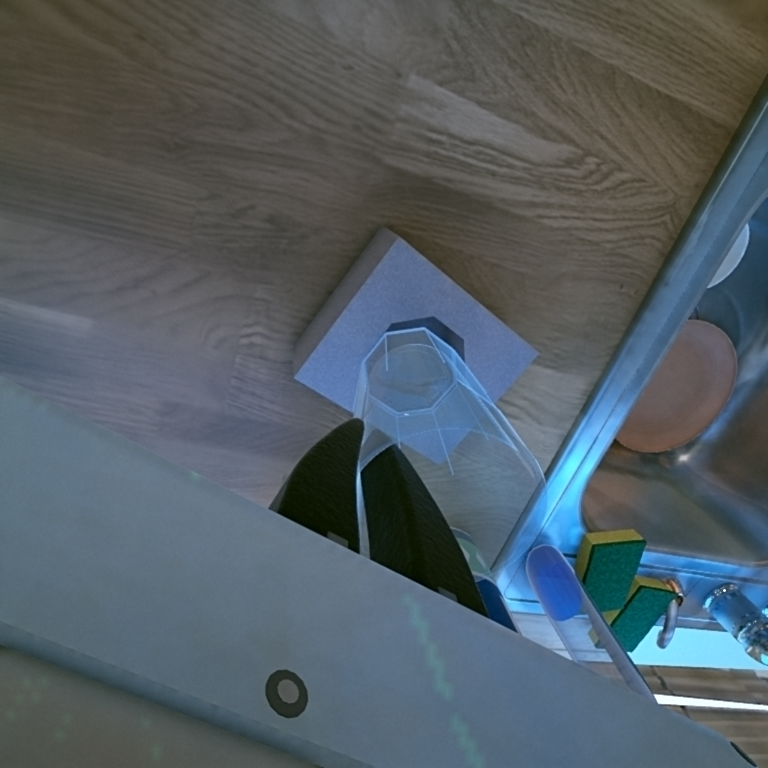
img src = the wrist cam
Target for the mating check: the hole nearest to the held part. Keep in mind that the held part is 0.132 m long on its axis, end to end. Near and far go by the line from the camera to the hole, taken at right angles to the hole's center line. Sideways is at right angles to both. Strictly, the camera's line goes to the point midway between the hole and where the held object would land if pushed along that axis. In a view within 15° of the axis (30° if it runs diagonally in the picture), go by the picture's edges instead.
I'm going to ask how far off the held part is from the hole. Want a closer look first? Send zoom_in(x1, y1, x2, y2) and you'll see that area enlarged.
zoom_in(190, 170, 540, 520)
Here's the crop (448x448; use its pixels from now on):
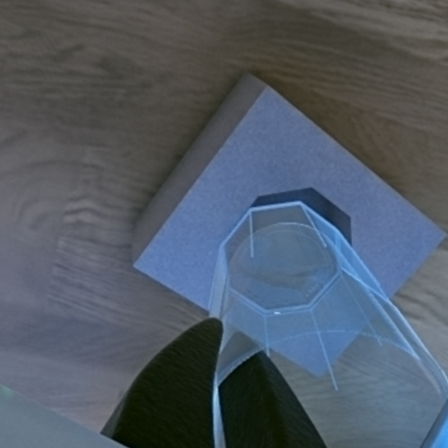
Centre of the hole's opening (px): [290, 252]
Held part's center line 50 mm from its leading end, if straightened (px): [309, 306]
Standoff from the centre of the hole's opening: 4 mm
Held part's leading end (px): [281, 258]
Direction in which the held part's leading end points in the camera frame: [-0.05, -0.43, 0.90]
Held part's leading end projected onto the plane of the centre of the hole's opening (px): [279, 255]
